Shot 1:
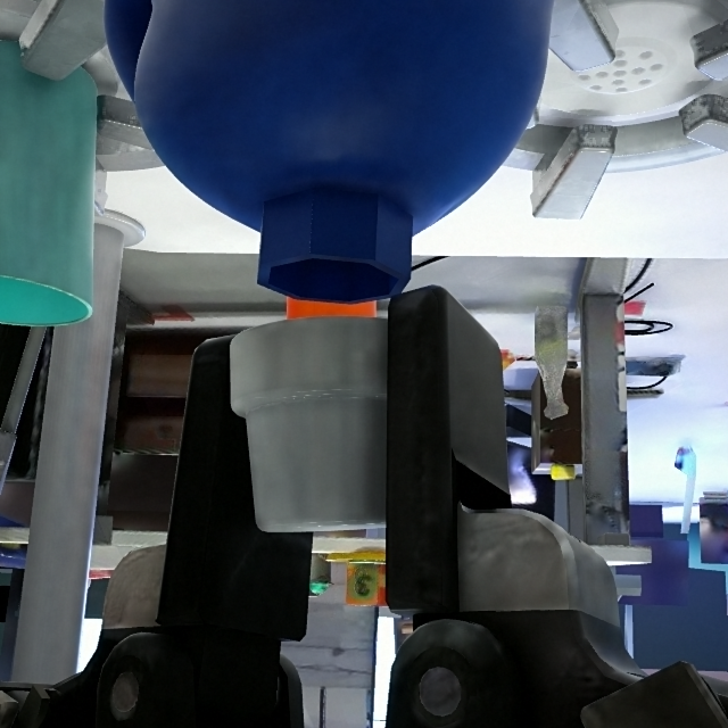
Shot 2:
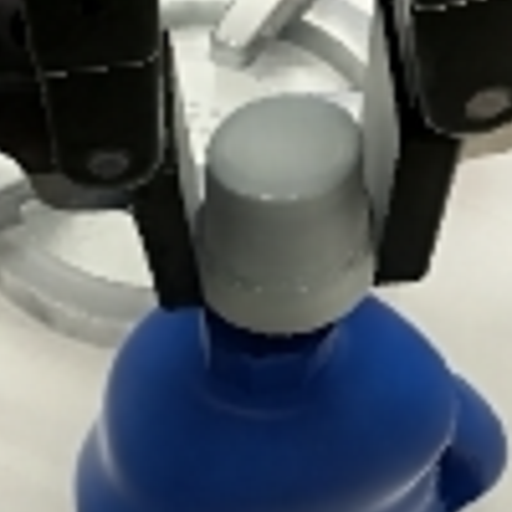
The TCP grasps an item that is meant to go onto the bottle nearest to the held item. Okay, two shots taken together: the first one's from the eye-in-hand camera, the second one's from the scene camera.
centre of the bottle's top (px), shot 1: [332, 281]
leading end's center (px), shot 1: [328, 339]
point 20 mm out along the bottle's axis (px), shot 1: [325, 440]
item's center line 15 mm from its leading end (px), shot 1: [332, 457]
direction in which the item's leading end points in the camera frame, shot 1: [-0.04, -0.98, 0.20]
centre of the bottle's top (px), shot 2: [267, 310]
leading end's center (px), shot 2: [283, 265]
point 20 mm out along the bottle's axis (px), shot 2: [275, 223]
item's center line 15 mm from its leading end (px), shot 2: [284, 191]
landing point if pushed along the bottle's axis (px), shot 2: [281, 291]
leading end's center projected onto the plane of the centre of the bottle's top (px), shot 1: [331, 291]
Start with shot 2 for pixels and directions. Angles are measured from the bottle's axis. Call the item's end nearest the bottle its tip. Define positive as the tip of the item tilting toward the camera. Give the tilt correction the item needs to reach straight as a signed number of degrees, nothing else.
-3.0
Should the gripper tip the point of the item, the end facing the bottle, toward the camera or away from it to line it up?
Away from it
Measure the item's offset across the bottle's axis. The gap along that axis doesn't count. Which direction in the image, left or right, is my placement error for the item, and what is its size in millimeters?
Right, 1.6 mm
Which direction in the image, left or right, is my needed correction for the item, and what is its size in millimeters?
Left, 1.6 mm
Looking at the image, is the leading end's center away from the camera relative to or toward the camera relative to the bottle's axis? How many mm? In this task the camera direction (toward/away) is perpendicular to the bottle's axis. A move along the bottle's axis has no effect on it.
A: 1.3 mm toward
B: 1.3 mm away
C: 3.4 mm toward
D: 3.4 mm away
D
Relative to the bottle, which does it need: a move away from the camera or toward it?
toward
